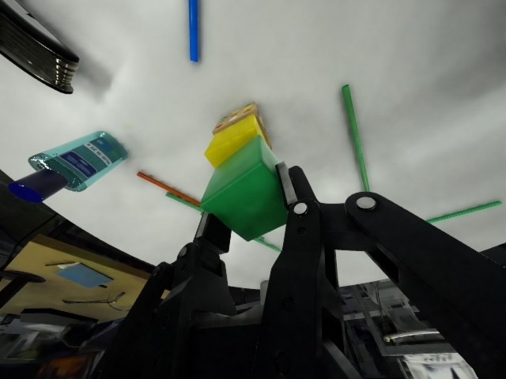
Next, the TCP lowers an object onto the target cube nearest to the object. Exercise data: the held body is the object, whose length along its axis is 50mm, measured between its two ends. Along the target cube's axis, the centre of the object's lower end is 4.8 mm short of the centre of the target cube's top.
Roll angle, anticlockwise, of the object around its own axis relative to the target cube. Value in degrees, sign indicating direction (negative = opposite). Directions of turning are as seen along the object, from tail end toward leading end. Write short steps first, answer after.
Across its leading end, its midline runs from (233, 185) to (275, 156)
Matched to the target cube, that would run from (230, 181) to (278, 160)
So it's rolled about 12° anticlockwise
Answer: +12
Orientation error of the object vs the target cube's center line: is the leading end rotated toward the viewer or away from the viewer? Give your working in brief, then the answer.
If it were straight, the object would be seen about 32° from end-on
It's seen about 29° from end-on
Its tail end leans 32 - 29 = 3° toward the viewer, so its leading end points away from the viewer
Answer: Away
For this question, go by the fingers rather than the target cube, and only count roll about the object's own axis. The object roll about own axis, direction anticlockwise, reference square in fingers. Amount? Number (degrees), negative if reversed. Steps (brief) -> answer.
Across its leading end, its midline runs from (233, 185) to (275, 156)
Square in the fingers, that would run from (231, 183) to (277, 158)
So it's rolled about 7° anticlockwise
Answer: +7
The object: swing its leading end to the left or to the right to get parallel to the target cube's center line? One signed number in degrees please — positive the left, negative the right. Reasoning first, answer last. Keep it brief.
Leading end at (253, 171)
50 mm back along its center line: (253, 210)
If it were straight, that would be at (254, 213)
The difference has a component of 1.2 px to the left
At about 1.57 px/mm, that's 1.2 / 1.57 = 0.8 mm
Its tail end leans asin(0.8 / 50) = 1° that way, so its leading end points to the right
Answer: +1
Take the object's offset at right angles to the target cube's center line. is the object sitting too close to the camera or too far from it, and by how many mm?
too far from the camera, 3.0 mm
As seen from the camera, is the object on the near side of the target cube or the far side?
far
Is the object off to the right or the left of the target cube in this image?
The right
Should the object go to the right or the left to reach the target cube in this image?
The left
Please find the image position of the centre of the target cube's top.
(241, 165)
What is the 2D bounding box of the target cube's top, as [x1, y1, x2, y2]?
[202, 127, 276, 193]
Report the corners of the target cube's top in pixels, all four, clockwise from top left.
(202, 154), (254, 127), (276, 175), (232, 193)
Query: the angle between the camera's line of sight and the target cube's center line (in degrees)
30
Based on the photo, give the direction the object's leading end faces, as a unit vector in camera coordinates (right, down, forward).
[0.00, -0.59, 0.81]
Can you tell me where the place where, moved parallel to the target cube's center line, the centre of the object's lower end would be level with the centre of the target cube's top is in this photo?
(253, 169)
